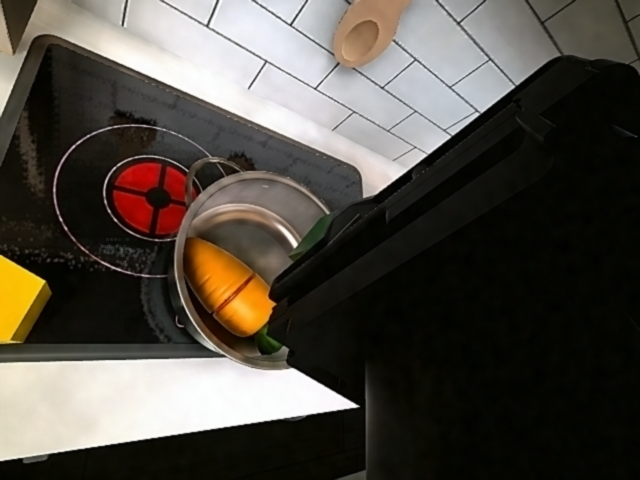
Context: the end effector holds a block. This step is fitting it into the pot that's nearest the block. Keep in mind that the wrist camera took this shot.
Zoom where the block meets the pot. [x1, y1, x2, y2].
[140, 120, 490, 470]
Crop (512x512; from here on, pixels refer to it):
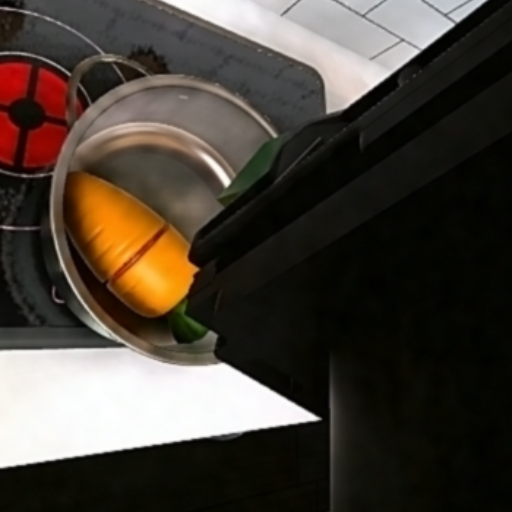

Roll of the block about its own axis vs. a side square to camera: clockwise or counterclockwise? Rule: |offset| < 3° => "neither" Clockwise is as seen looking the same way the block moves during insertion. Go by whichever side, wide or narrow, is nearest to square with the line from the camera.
Counterclockwise

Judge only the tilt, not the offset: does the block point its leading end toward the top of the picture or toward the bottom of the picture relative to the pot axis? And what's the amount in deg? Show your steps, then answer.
Leading end at [261, 191]
10 mm back along its center line: [274, 187]
If it were straight, that would be at [275, 186]
The difference has a component of 1.1 px toward the bottom of the picture
At about 2.38 px/mm, that's 1.1 / 2.38 = 0.5 mm
Its back end leans asin(0.5 / 10) = 3° that way, so its leading end points toward the top of the picture
Answer: Up, 3°

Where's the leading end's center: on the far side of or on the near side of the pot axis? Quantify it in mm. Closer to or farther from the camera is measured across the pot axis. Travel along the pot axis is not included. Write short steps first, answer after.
Leading end at [261, 191], pot at [207, 208]
Gap along the axis ≈ 9.3 mm
Pushed straight in, it lands at [249, 196]
Its miss has a component of 43.6 px to the far side
Scale that way ≈ 1.88 px/mm
Offset = 43.6 / 1.88 = 23.2 mm
Answer: Far side, 23.2 mm
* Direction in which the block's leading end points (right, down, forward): [-0.55, 0.20, 0.81]
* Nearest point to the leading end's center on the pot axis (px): [218, 203]
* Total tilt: 5°
